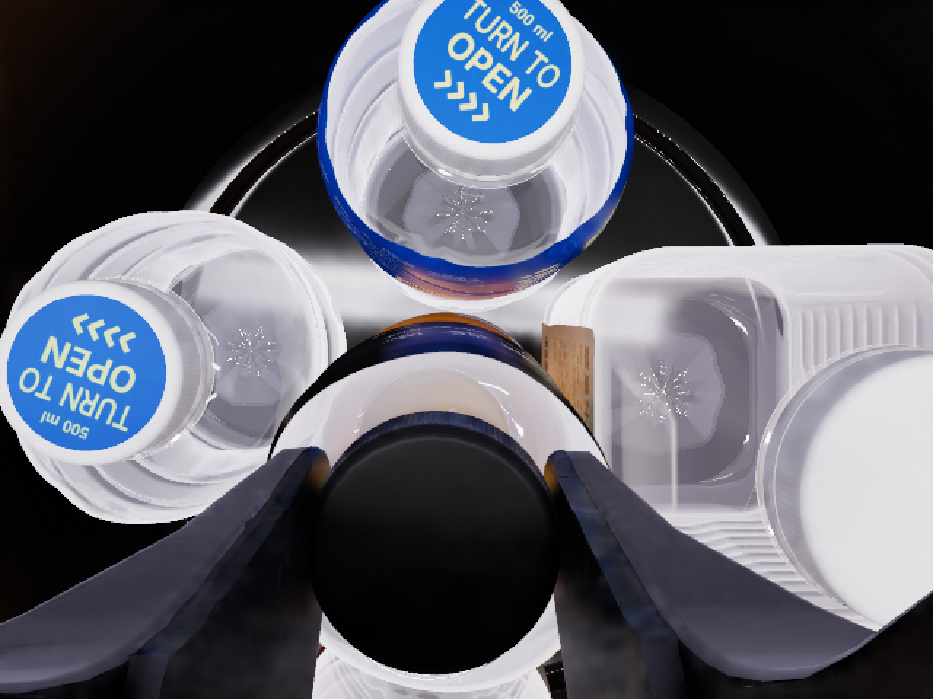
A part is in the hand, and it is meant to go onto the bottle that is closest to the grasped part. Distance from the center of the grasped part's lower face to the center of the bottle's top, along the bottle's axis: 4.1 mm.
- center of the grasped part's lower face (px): [435, 529]
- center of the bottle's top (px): [428, 589]
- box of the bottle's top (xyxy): [331, 492, 525, 685]
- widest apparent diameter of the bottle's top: 194 px
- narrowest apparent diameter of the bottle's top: 187 px
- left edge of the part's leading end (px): [314, 530]
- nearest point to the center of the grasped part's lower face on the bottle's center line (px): [427, 597]
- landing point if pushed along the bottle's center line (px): [436, 524]
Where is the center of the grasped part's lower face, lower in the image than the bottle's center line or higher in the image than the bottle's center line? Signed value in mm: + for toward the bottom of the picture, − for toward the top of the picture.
-8.4
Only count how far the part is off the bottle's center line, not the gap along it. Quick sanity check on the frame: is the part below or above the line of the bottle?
Above
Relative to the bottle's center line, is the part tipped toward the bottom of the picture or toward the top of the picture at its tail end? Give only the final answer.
down
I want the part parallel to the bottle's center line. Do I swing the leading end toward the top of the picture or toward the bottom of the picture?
down
